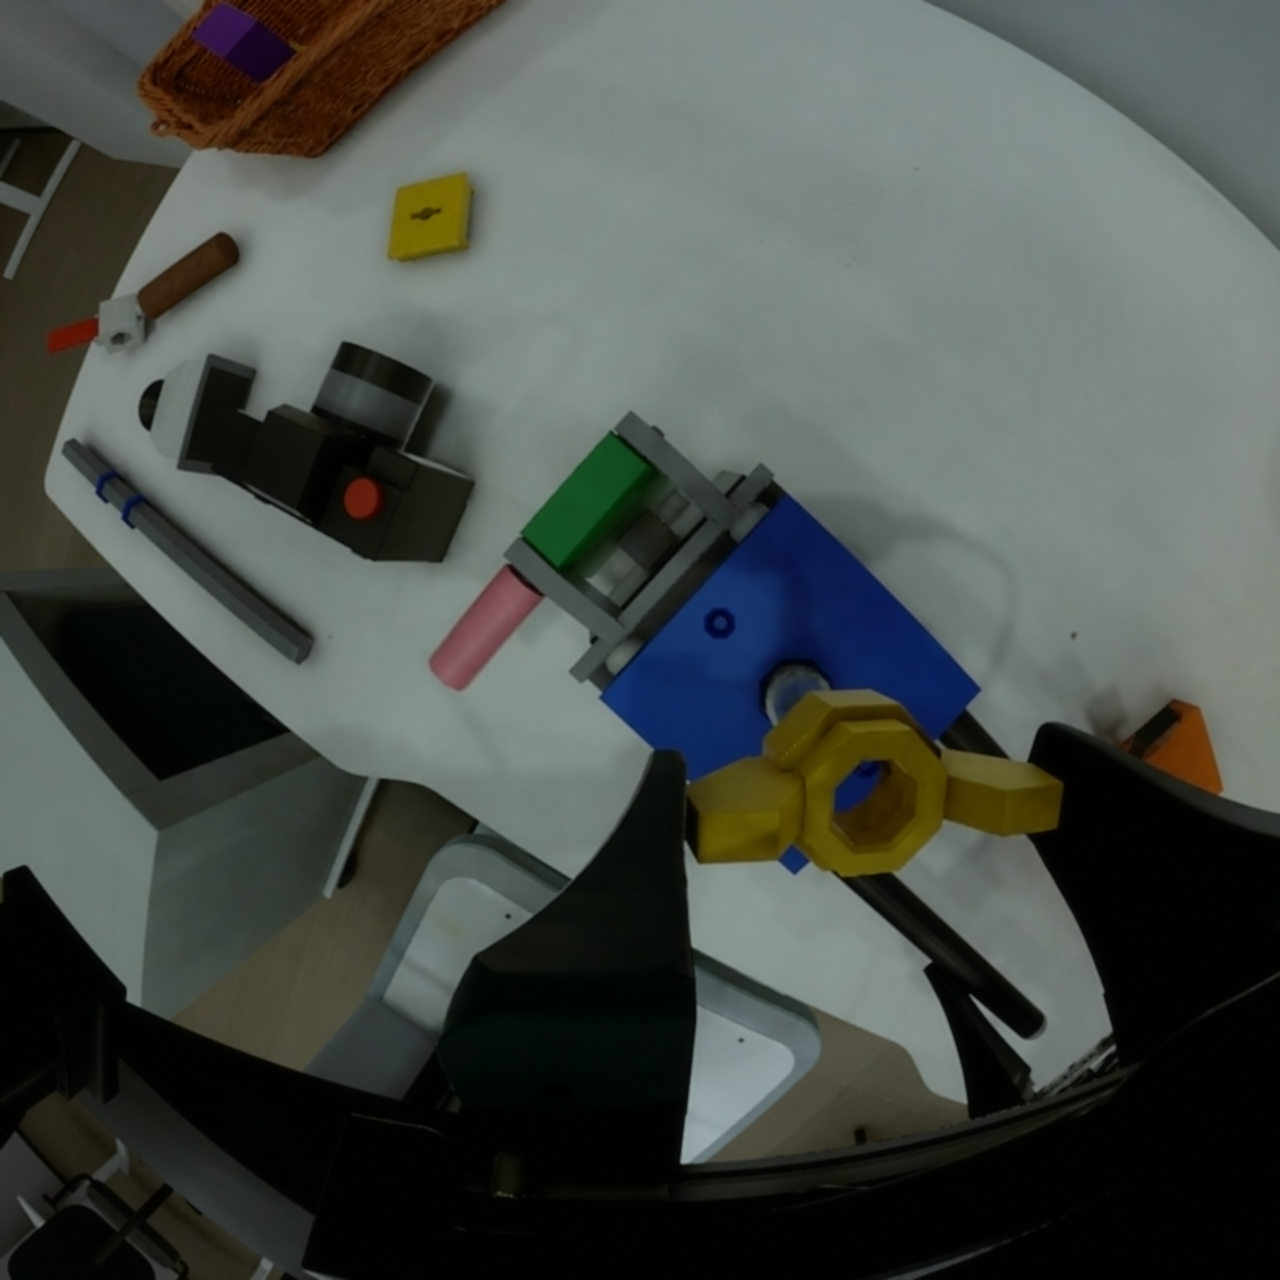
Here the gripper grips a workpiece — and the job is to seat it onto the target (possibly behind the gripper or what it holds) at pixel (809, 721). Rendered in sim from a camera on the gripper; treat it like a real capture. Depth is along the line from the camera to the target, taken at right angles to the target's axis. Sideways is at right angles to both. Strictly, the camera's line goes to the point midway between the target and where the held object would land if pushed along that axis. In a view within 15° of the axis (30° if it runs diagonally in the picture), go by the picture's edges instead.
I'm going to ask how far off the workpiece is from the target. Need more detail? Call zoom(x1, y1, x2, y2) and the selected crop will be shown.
zoom(730, 610, 990, 870)
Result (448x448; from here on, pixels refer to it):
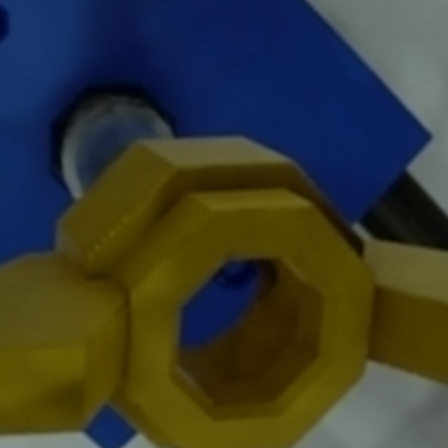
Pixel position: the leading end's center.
(182, 268)
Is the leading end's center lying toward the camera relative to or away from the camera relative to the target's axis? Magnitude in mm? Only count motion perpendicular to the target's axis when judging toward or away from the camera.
away, 5.0 mm
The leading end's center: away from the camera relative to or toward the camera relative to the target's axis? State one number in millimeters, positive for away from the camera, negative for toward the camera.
5.0
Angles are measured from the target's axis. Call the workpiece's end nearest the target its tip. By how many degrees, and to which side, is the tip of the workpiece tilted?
7.6° to the left
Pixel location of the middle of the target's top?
(136, 192)
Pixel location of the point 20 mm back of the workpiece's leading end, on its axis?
(234, 316)
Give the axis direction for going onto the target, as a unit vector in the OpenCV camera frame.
[0.14, -0.11, 0.98]
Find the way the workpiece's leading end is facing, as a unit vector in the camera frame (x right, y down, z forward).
[0.00, -0.08, 1.00]
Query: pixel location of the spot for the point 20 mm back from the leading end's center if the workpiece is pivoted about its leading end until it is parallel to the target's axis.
(210, 321)
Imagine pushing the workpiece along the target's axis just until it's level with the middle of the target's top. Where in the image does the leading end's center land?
(156, 217)
